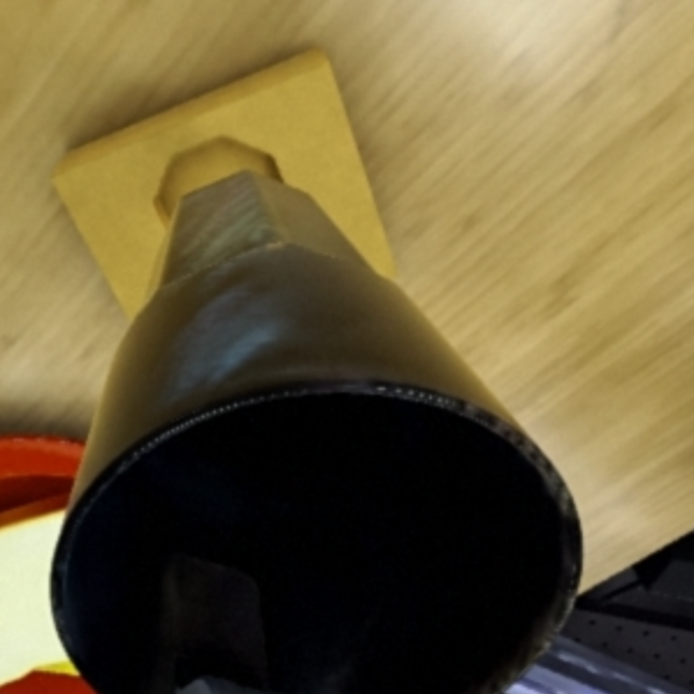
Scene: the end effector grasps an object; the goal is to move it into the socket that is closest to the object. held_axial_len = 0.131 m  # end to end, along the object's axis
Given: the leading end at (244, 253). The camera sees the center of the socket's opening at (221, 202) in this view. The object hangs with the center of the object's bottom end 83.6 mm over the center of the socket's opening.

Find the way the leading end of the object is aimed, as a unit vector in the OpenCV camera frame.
[-0.02, -0.45, 0.89]
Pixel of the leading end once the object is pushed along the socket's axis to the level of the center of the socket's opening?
(240, 164)
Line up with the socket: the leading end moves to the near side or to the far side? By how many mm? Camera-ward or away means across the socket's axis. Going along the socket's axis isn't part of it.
Far side, 16.9 mm
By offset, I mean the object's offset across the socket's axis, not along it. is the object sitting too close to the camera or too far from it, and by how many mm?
too close to the camera, 16.9 mm
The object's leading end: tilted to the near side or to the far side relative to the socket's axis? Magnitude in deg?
Far side, 3.3°
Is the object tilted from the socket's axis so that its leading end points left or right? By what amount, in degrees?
Left, 3.5°
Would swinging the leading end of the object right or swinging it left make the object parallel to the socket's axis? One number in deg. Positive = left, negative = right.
-3.5
